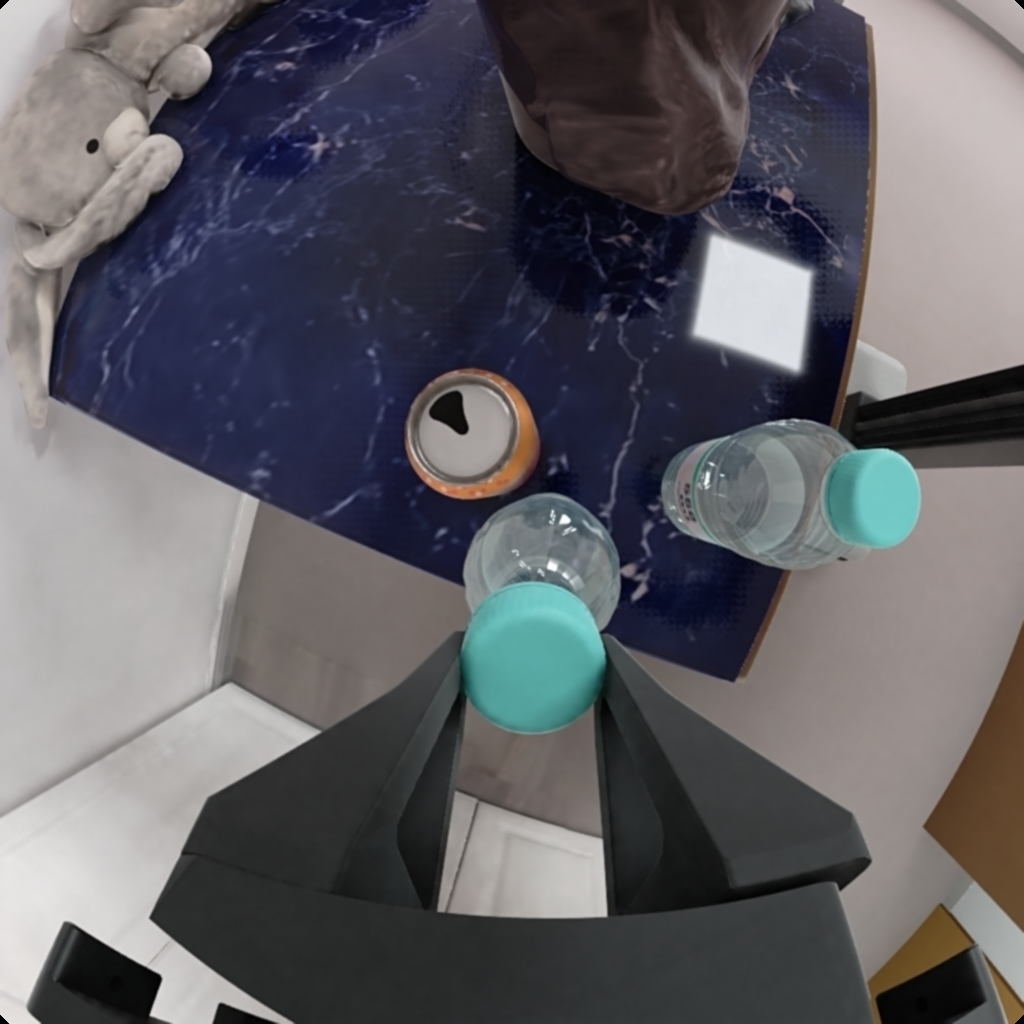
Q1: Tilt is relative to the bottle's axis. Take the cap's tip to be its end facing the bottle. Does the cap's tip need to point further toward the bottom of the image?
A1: Yes
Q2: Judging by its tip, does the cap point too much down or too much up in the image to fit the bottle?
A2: up
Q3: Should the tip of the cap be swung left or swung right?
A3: It should be swung right.
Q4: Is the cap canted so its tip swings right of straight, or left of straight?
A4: Left
